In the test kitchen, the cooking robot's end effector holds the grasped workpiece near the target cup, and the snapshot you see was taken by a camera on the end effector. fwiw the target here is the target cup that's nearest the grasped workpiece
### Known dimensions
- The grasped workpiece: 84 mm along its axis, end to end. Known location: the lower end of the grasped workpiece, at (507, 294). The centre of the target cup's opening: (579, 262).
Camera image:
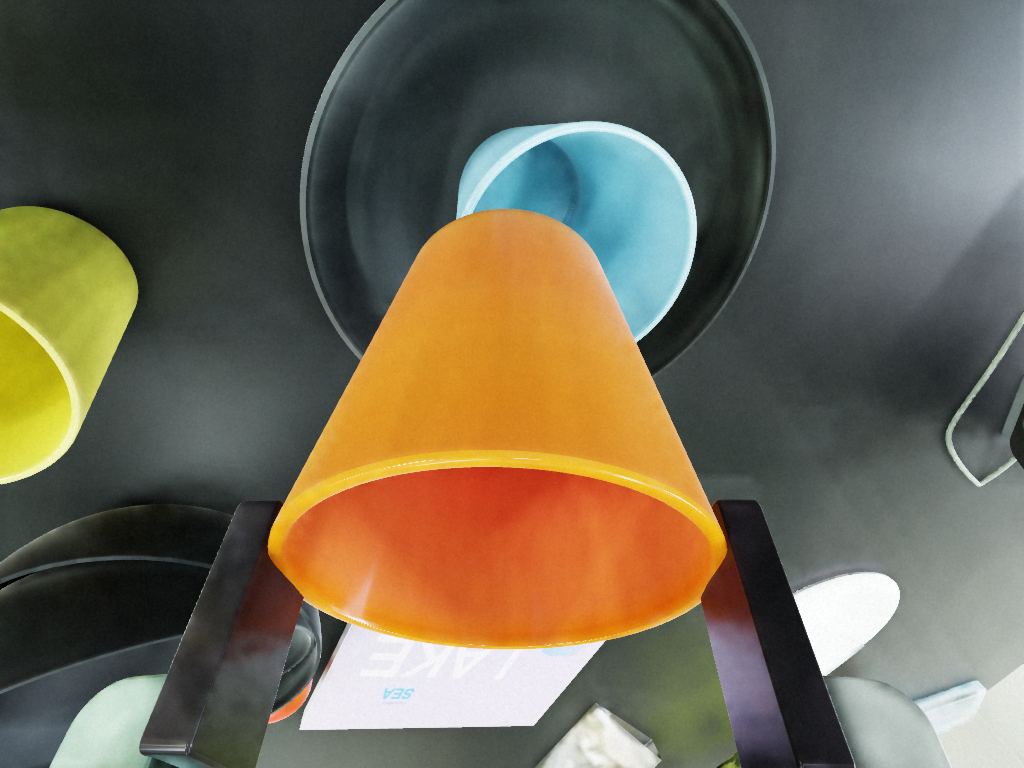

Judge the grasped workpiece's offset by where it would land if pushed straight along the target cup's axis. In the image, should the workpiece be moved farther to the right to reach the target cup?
Yes

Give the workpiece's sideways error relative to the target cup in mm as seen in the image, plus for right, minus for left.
-25 mm

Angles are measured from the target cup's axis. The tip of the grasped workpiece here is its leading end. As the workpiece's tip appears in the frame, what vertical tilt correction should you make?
Tip tilted down

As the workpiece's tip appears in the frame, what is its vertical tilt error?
Tip tilted up

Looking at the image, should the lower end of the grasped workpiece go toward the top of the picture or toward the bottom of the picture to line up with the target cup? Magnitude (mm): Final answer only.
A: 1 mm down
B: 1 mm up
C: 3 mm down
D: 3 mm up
D

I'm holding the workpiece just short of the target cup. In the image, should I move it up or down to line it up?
up

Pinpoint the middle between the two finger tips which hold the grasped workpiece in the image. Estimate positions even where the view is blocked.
(499, 484)

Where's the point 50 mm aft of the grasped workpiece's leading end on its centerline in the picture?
(503, 432)

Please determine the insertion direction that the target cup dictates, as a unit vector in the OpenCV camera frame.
[-0.21, -0.54, 0.81]

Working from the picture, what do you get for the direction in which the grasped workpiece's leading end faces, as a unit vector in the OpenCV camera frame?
[0.01, -0.73, 0.68]

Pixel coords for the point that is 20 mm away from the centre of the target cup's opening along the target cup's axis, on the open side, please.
(601, 287)

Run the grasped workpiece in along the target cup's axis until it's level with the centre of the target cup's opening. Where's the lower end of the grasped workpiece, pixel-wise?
(499, 278)
